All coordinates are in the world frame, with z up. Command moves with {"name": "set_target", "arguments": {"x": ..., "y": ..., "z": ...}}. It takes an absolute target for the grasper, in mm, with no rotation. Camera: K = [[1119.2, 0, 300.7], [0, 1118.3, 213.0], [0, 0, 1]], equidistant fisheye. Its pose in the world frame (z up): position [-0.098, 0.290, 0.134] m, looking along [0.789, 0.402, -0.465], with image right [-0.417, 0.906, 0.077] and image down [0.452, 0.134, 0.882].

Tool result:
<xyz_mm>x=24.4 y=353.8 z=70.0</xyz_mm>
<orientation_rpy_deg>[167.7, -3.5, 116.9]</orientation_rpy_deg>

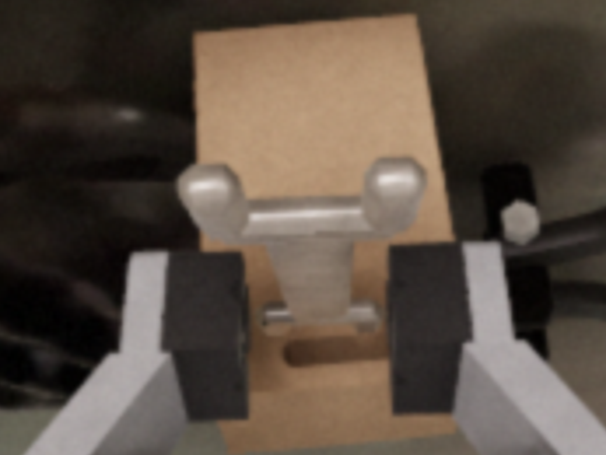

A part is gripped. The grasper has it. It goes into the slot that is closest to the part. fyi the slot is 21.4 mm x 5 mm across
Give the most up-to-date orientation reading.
[167.7, -3.5, 116.9]

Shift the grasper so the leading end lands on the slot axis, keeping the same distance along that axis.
{"name": "set_target", "arguments": {"x": 22.7, "y": 357.1, "z": 74.4}}
